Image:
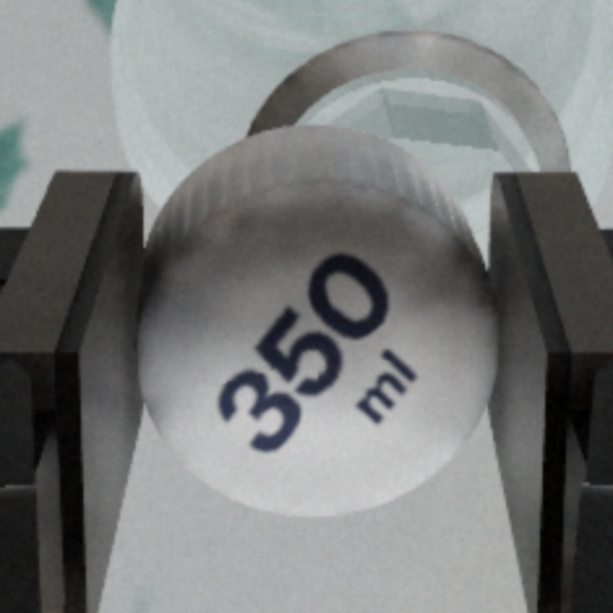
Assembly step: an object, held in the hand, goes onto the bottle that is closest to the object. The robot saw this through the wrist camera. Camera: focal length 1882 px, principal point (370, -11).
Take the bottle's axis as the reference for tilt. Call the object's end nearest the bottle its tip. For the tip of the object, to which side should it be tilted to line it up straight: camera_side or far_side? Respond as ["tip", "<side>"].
["tip", "camera_side"]

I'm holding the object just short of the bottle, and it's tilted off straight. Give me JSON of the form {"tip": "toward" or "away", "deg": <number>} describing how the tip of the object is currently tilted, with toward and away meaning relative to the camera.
{"tip": "away", "deg": 5}

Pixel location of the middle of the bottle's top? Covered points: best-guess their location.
(421, 261)

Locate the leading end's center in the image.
(310, 285)

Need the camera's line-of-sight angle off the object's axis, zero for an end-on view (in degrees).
24°

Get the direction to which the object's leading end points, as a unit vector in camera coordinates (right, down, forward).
[-0.09, -0.25, 0.96]

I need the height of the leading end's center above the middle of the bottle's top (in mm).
1.8 mm

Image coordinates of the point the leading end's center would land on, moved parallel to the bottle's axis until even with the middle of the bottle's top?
(309, 275)

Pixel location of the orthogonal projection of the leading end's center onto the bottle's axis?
(423, 271)

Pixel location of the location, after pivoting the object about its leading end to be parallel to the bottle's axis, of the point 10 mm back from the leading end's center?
(317, 343)
